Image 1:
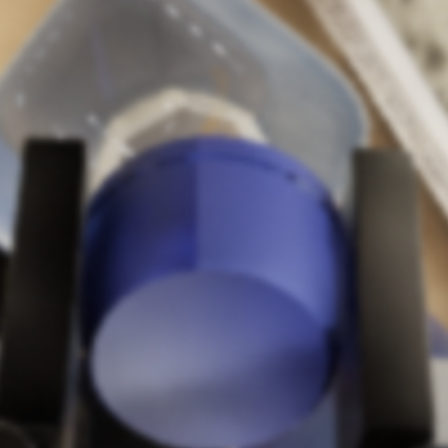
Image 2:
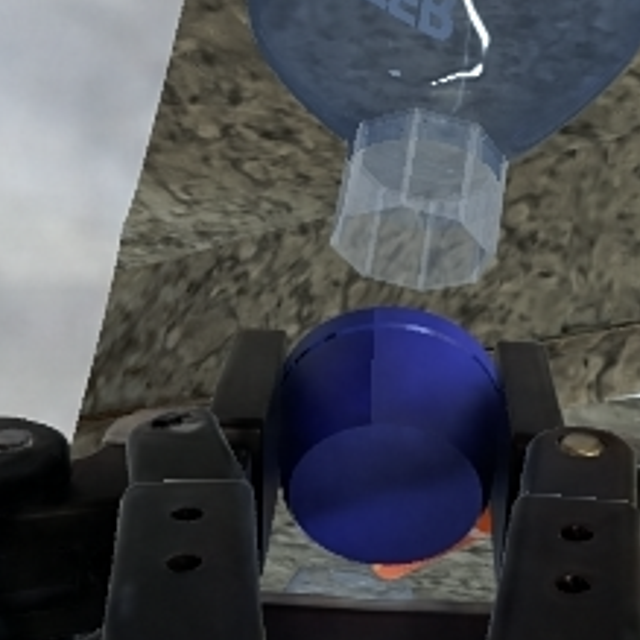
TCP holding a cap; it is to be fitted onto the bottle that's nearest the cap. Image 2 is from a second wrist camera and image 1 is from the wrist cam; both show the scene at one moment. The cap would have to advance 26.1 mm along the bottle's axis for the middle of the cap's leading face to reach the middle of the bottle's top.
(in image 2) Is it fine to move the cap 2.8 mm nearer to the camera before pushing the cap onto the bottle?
No. That move goes the wrong way. Swing the cap's tail end 4 degrees to the left and 26 degrees further from the camera, pivoting on its leading end. Move the cap 2.8 mm further from the camera. Then push it straight on.

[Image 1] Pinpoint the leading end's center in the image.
(212, 245)

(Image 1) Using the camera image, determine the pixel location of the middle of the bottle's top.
(192, 192)

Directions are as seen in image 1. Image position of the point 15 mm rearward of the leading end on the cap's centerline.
(211, 325)

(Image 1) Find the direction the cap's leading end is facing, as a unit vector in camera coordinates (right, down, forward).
[0.01, -0.55, 0.83]

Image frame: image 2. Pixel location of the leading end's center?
(389, 392)

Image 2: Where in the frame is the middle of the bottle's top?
(411, 248)

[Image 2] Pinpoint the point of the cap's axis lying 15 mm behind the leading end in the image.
(386, 464)

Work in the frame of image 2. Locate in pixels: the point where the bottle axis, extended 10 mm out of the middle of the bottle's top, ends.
(402, 304)

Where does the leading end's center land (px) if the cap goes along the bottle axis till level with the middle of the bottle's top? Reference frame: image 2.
(414, 238)

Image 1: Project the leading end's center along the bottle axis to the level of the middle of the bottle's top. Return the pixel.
(188, 212)

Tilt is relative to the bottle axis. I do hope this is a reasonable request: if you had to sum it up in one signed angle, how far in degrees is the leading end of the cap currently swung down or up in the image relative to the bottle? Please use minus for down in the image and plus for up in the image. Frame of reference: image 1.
+26°

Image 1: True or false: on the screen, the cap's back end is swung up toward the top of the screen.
False

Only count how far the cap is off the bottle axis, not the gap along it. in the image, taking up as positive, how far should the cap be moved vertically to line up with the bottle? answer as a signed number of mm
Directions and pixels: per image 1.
+2.8 mm

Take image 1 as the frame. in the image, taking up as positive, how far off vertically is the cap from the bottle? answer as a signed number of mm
-2.8 mm

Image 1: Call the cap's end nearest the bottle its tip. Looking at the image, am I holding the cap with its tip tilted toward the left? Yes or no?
No

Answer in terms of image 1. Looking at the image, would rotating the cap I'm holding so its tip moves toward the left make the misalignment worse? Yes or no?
No
